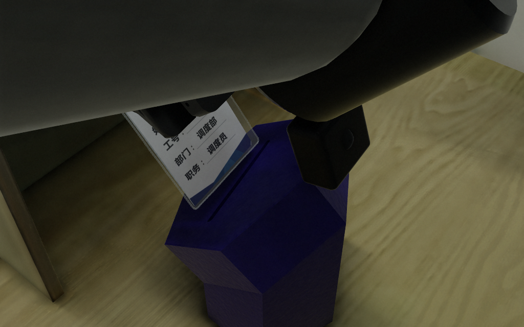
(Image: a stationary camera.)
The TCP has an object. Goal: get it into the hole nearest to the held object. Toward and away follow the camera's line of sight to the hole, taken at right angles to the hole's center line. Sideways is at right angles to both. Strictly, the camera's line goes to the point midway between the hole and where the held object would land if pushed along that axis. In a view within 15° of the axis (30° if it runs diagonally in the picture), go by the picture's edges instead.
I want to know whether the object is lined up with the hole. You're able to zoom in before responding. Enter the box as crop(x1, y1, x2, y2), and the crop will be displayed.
crop(130, 110, 290, 270)
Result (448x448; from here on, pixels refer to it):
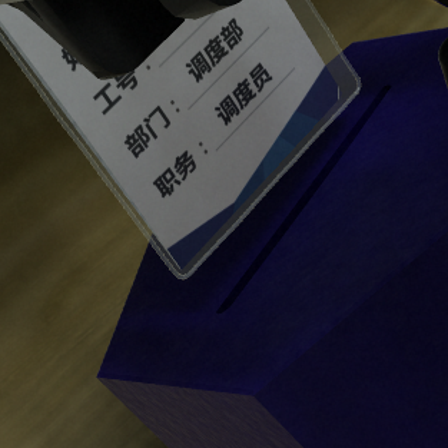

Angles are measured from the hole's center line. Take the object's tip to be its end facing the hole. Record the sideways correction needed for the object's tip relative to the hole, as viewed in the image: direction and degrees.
Right, 7°

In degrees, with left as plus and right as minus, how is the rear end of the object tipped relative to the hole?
-7°

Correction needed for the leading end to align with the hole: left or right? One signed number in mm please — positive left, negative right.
-3.9

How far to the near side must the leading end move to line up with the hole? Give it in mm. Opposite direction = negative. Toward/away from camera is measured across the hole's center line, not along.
2.1

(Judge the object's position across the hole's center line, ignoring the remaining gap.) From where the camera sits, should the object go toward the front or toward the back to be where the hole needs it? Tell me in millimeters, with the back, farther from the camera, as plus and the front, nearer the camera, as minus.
-2.1 mm

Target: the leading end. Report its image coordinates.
(277, 183)

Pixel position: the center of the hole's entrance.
(308, 194)

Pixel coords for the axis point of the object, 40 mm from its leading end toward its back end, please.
(192, 58)

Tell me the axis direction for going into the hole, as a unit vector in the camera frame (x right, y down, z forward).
[0.59, 0.69, 0.42]

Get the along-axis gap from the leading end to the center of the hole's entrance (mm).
7.1 mm

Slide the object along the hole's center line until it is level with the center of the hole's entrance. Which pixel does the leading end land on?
(294, 202)

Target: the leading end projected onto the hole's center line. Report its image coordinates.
(291, 175)
